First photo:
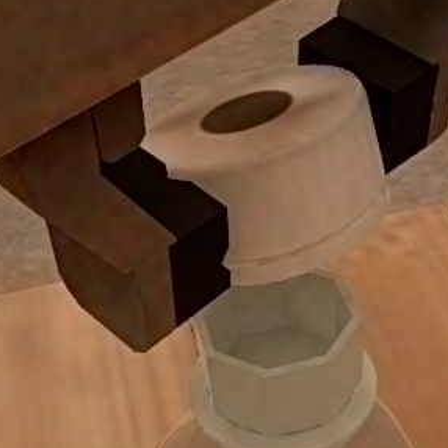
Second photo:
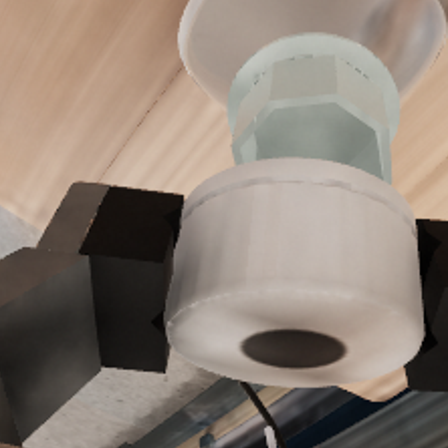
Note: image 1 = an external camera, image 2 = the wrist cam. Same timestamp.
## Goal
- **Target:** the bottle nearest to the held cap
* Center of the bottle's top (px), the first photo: (275, 313)
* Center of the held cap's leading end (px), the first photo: (281, 224)
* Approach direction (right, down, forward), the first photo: [0.07, 0.70, 0.71]
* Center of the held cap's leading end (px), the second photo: (297, 230)
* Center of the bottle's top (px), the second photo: (313, 165)
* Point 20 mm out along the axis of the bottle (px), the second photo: (313, 252)
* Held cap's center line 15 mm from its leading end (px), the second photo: (293, 332)
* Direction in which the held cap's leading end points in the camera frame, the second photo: [0.01, -0.78, 0.63]
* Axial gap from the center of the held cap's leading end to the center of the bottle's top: 16.3 mm
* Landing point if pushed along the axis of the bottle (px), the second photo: (299, 162)
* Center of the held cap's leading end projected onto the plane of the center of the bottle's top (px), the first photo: (287, 307)
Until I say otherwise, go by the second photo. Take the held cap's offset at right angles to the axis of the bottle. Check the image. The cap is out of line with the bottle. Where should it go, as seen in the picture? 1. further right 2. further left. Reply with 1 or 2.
1
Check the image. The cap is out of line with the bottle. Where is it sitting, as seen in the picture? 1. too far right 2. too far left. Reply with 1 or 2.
2
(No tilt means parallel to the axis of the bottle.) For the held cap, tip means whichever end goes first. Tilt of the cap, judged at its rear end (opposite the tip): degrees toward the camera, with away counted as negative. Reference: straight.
-16°
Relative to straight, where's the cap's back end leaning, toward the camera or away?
It's leaning away from the camera.
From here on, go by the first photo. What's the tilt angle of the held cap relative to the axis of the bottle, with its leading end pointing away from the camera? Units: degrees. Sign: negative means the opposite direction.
-11
